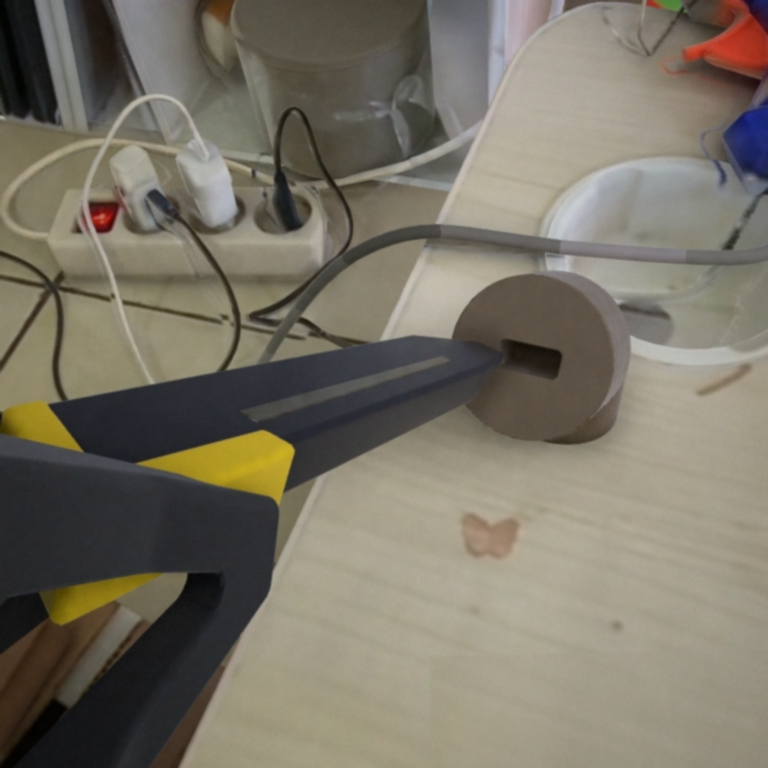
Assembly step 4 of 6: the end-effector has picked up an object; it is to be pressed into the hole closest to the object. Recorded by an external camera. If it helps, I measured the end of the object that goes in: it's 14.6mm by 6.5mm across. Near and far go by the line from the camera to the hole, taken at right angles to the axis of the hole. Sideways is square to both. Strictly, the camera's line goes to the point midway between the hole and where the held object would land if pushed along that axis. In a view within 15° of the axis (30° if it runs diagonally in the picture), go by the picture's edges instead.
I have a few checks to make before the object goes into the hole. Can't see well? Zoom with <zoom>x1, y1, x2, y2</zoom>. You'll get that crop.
<zoom>370, 200, 650, 480</zoom>
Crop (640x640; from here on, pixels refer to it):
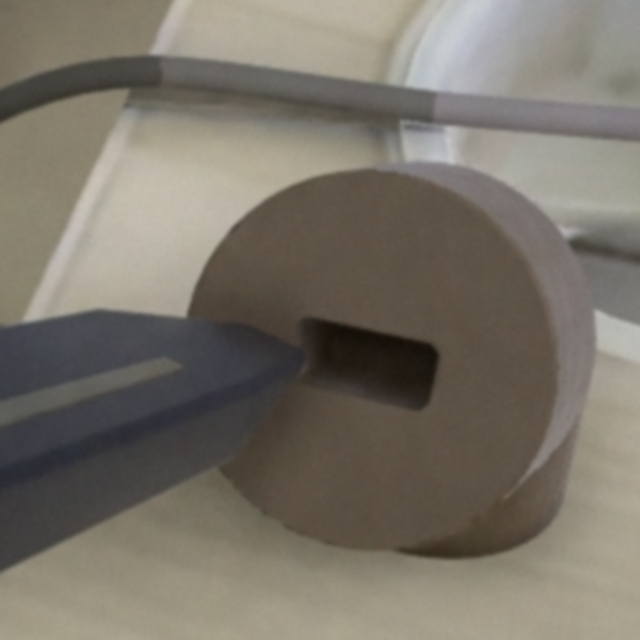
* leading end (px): (271, 348)
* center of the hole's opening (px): (362, 363)
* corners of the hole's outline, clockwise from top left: (298, 314), (441, 345), (427, 413), (286, 381)
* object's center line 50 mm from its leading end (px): (35, 426)
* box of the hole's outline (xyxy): [286, 314, 441, 413]
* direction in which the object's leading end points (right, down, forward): [0.49, -0.16, 0.86]
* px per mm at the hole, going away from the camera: 9.4
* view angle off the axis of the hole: 17 degrees
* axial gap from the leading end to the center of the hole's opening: 2.1 mm
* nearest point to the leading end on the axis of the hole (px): (356, 366)
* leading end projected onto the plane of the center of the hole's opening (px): (277, 346)
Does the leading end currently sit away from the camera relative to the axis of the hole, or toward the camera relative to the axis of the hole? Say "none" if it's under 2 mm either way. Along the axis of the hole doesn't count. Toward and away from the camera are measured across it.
away
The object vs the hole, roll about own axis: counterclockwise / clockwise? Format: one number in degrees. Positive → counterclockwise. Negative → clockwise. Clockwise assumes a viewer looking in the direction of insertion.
-10
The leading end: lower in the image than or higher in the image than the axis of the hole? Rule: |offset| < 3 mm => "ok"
higher
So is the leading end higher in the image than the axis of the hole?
yes
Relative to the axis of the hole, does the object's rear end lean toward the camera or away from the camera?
away
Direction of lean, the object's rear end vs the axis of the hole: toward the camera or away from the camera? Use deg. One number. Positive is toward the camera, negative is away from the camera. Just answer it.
-5
